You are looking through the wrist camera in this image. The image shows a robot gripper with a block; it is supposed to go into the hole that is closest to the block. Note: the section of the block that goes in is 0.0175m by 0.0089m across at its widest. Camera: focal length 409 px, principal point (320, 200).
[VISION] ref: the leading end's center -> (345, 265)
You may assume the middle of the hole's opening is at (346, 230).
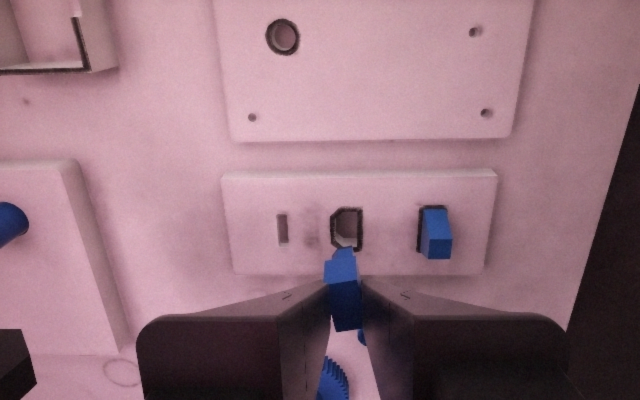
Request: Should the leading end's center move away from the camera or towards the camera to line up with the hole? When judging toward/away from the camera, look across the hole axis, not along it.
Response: Towards
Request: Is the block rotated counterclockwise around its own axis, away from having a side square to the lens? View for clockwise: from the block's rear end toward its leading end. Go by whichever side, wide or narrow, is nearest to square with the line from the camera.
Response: Yes
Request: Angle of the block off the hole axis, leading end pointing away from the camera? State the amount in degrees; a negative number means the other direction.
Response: 1
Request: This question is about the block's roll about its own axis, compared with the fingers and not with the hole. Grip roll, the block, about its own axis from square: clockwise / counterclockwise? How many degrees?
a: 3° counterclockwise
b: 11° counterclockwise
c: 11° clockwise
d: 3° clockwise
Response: b
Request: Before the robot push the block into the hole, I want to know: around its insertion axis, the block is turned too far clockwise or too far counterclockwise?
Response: Too far counterclockwise
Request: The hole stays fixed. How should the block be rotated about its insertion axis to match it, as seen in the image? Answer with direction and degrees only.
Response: clockwise 11 degrees
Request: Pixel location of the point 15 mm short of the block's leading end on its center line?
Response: (345, 288)
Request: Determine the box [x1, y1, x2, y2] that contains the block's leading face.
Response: [332, 245, 360, 283]
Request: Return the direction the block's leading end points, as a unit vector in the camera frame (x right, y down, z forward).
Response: [0.05, -0.41, 0.91]
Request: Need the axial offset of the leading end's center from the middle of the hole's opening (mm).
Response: 22.1
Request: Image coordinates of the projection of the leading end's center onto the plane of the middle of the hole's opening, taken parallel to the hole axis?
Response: (345, 237)
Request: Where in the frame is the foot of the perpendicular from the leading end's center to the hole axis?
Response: (347, 257)
